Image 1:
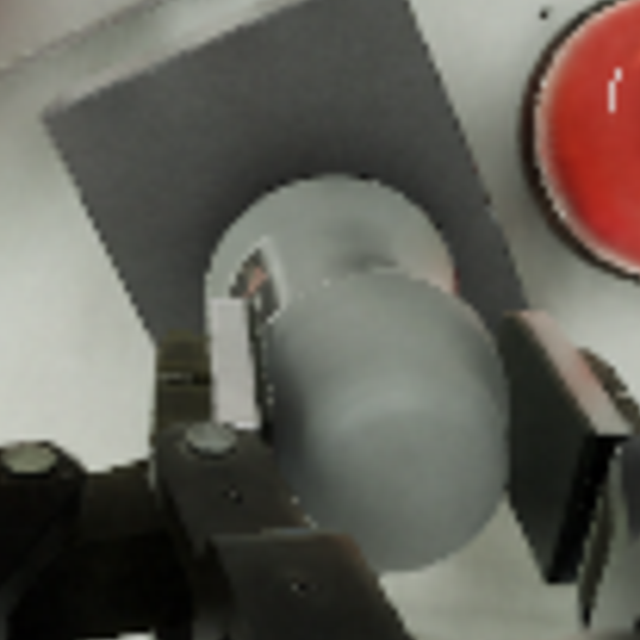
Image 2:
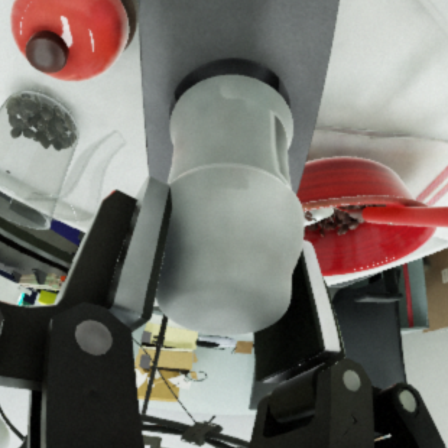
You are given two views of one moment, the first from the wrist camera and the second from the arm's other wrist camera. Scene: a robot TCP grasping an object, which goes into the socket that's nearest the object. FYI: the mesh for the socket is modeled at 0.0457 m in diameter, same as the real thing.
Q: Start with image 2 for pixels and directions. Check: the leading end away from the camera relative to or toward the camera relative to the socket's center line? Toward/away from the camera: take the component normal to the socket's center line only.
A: Away

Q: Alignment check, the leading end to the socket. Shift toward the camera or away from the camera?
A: Toward

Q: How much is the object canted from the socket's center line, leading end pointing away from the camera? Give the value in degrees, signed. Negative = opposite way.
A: 2

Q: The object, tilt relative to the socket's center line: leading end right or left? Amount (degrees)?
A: Right, 5°

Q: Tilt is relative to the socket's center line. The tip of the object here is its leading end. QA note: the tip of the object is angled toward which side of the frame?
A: Right
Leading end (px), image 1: (330, 297)
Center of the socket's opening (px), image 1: (333, 295)
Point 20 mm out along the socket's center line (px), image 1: (337, 337)
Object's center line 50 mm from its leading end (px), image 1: (376, 418)
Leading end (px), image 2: (231, 129)
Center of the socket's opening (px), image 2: (230, 114)
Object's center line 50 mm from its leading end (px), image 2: (226, 240)
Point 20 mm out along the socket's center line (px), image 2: (235, 147)
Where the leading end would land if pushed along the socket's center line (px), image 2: (230, 119)
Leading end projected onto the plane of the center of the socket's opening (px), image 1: (328, 284)

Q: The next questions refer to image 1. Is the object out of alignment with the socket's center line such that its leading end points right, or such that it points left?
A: Left

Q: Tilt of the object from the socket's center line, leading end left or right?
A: Left
